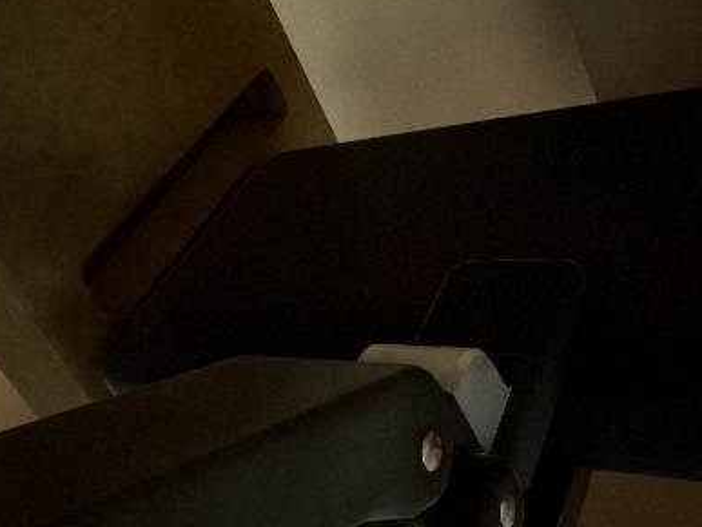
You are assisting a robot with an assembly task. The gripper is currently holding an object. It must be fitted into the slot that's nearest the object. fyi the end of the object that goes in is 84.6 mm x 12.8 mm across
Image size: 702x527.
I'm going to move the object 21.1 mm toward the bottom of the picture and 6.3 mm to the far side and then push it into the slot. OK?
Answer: Not yet. That move goes the wrong way. Shift the object 21.1 mm toward the top of the picture and 6.3 mm to the far side. Then guide it straight in.
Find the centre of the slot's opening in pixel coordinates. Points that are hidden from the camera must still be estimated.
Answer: x=200, y=181
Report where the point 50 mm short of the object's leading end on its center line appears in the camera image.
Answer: x=369, y=258
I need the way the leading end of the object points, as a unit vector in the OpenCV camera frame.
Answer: [-0.74, 0.10, 0.66]
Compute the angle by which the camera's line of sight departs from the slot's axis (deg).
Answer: 47°
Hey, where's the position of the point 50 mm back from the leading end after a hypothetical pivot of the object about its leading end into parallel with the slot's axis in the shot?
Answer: x=371, y=260
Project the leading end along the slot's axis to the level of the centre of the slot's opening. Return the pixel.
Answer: x=189, y=266
